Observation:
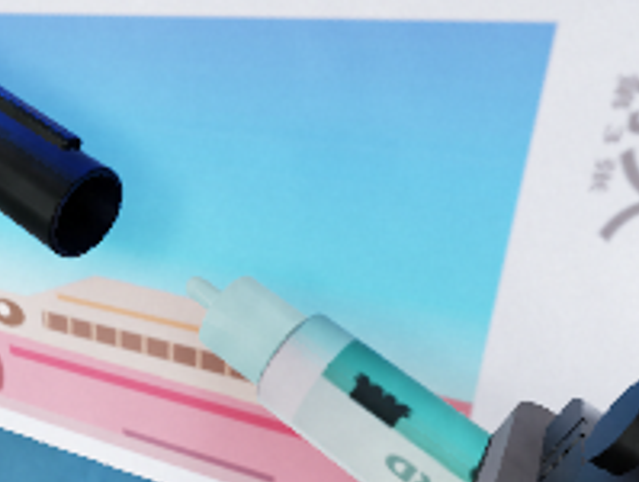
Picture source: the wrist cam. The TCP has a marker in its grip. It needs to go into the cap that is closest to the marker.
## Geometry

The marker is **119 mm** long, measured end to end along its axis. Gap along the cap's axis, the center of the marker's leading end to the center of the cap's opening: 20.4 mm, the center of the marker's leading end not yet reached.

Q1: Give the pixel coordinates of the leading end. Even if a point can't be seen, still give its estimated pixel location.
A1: (188, 281)

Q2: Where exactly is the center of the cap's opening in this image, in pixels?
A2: (88, 215)

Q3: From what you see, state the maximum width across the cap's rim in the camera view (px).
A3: 87 px

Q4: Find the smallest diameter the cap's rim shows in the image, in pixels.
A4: 50 px

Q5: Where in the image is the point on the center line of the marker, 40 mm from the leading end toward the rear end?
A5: (402, 441)

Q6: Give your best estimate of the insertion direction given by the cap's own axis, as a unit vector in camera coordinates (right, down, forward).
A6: [-0.80, -0.56, 0.21]

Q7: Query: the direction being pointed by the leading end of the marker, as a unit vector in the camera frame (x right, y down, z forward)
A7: [-0.77, -0.59, 0.25]

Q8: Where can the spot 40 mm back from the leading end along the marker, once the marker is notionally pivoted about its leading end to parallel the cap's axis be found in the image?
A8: (409, 432)

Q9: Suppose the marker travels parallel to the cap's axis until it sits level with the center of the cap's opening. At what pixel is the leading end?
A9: (90, 214)

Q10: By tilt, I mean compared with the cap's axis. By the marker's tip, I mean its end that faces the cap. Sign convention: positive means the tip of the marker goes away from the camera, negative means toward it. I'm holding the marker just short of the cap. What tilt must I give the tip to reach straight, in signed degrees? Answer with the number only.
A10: -2

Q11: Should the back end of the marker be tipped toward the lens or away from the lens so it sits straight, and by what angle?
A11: Away from the lens, 2°

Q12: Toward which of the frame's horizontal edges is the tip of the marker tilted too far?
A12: Toward the top edge

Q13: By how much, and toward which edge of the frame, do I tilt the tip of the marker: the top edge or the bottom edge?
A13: 2° toward the bottom edge
